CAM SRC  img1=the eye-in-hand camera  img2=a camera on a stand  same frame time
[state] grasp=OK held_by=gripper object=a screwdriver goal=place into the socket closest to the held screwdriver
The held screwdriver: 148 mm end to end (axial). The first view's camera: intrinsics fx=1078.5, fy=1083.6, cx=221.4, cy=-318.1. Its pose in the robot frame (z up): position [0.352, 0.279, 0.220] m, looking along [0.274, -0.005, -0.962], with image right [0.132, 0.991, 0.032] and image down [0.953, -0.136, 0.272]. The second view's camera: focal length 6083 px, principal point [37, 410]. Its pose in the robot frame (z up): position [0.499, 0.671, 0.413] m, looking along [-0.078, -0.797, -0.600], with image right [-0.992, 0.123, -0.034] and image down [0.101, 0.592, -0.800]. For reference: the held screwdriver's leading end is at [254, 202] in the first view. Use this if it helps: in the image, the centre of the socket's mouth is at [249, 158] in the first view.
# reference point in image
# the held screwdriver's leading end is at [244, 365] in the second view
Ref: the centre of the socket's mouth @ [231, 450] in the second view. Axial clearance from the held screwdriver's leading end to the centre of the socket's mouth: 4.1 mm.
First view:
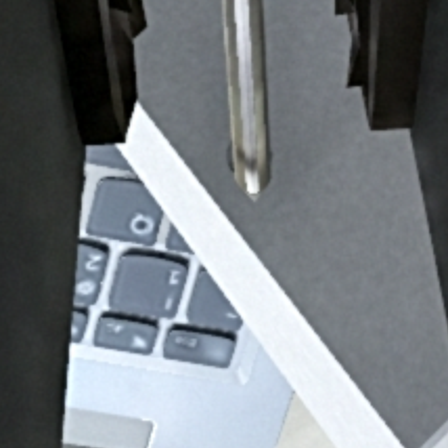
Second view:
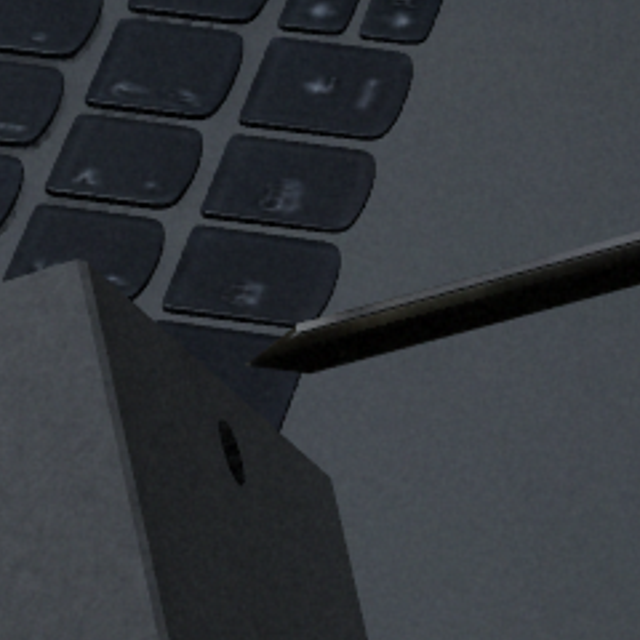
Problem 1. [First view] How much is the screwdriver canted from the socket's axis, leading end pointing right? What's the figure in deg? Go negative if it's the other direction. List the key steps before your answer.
Leading end at [254, 202]
30 mm back along its center line: [243, 17]
If it were straight, that would be at [268, 39]
The difference has a component of 26.5 px left
At about 10.02 px/mm, that's 26.5 / 10.02 = 2.6 mm
Its back end leans asin(2.6 / 30) = 5° that way, so its leading end points right
=> 5
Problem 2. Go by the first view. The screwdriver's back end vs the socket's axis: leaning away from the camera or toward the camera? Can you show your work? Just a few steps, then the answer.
If it were straight, the screwdriver would be seen about 29° from end-on
It's seen about 34° from end-on
Its back end leans 34 - 29 = 5° away from the camera, so its leading end points toward the camera
=> Away
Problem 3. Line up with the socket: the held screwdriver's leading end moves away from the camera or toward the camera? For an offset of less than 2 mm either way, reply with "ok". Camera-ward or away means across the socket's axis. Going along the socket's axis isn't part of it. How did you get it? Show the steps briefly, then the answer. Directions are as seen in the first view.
The first view: leading end at [254, 202], socket at [249, 158]
The second view: leading end at [244, 365], socket at [231, 450]
Let g be the gap along the axis, d the offset away from the first view's camera, and s the offset to the right in the first view
s ≈ 1.0 mm
In the first view it looks -4.6 mm out along the axis: 0.51 g + 0.86 d - 0.01 s = -4.6
In the second view it looks 3.0 mm out along the axis: 0.98 g + 0.1 d - 0.19 s = 3.0
Solving: g = 4.0 mm, d = -7.7 mm
=> Away
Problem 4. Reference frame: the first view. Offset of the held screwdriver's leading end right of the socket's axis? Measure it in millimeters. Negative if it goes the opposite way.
1.0
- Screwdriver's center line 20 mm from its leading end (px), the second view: [480, 302]
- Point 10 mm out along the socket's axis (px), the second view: [344, 416]
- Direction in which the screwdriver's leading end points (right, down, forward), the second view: [-0.96, 0.26, 0.13]
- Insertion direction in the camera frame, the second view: [-0.93, 0.28, 0.24]
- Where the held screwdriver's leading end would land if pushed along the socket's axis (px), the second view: [197, 379]
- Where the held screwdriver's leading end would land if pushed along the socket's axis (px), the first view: [253, 221]
